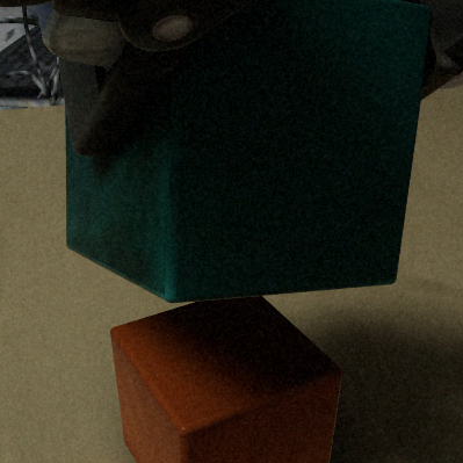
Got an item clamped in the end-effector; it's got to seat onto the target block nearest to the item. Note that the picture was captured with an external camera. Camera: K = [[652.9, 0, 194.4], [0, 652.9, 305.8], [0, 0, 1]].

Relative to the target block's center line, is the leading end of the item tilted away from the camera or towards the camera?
Towards
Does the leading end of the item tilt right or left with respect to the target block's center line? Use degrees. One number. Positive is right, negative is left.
-4
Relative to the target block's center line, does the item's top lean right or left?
Right
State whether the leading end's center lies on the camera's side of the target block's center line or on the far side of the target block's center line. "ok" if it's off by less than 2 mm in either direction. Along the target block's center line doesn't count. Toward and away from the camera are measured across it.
ok
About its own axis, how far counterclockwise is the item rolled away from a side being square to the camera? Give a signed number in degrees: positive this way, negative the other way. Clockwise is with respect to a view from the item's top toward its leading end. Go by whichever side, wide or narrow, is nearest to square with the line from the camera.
32
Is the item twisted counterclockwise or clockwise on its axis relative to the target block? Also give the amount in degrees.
2° counterclockwise
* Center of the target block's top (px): (221, 346)
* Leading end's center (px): (221, 266)
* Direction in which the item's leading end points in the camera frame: [-0.06, 0.96, 0.26]
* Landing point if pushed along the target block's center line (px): (221, 346)
